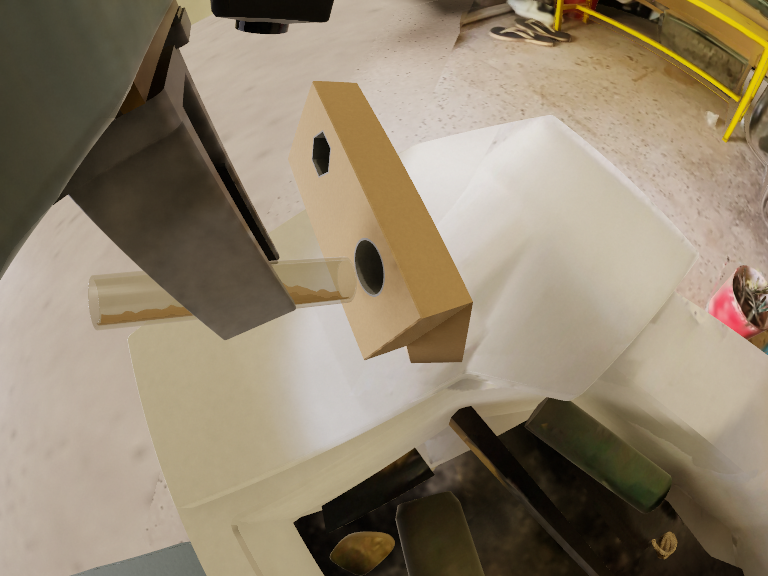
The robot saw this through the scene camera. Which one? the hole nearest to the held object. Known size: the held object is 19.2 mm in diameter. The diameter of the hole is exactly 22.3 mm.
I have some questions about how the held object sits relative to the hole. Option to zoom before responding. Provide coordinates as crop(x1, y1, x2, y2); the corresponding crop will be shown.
crop(280, 200, 440, 360)
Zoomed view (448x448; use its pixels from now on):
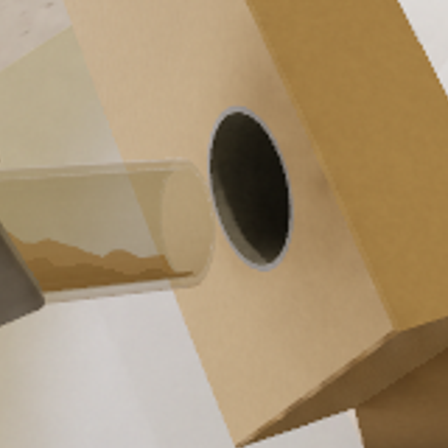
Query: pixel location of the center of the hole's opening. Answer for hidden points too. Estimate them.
(247, 189)
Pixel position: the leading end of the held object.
(185, 222)
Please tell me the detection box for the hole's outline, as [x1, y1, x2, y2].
[210, 112, 289, 265]
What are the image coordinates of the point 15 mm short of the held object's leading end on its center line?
(91, 230)
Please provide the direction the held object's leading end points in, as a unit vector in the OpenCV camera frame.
[0.85, -0.09, 0.53]
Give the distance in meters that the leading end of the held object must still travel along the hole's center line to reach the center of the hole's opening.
0.0064 m
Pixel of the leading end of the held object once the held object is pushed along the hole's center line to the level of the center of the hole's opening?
(223, 214)
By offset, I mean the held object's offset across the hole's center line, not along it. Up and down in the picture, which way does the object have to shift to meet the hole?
Up
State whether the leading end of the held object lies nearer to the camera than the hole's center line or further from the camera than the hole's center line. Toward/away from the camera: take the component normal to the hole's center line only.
Further
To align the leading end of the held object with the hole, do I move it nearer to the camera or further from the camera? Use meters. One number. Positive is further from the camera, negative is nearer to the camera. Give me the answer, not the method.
-0.0091
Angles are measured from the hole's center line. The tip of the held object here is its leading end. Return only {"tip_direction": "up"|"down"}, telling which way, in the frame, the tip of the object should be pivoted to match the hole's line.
{"tip_direction": "up"}
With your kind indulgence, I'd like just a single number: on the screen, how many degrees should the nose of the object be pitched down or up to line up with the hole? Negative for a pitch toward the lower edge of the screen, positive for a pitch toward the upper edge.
+7.1°
